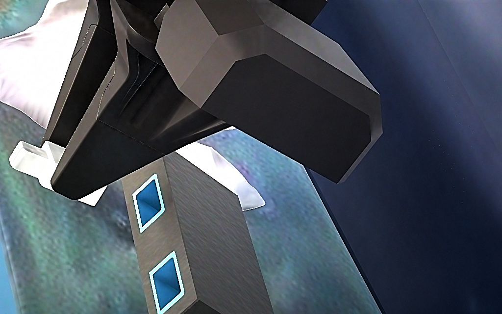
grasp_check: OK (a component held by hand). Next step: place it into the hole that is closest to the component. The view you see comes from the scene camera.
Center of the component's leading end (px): [97, 183]
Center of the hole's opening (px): [148, 202]
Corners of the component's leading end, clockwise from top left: [98, 160], [109, 186], [95, 207], [85, 181]
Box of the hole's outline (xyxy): [135, 178, 161, 227]
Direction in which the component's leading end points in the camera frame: [0.79, 0.35, 0.50]
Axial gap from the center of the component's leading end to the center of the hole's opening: 22 mm
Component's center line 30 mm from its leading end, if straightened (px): [30, 139]
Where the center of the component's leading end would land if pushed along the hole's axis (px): [143, 214]
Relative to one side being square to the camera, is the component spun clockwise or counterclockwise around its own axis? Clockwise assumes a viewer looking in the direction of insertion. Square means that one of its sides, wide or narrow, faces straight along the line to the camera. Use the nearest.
Clockwise
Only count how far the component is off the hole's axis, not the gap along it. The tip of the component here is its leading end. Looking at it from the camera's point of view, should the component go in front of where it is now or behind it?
behind
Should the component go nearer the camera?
No
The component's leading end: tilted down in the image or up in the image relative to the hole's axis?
Up
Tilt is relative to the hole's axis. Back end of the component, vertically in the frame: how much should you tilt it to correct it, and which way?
11°, up
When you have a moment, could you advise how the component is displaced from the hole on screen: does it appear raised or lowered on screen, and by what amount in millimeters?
Lowered, 4 mm
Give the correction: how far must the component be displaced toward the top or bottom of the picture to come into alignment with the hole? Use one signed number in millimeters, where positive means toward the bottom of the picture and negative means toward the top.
-4 mm
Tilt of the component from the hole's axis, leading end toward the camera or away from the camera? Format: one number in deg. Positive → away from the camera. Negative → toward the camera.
-2
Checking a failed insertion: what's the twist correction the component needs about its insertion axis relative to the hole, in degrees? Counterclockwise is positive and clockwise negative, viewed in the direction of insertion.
-7°
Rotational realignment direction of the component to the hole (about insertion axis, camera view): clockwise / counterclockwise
clockwise
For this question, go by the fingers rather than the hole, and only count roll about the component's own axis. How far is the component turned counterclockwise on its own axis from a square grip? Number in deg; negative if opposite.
-1
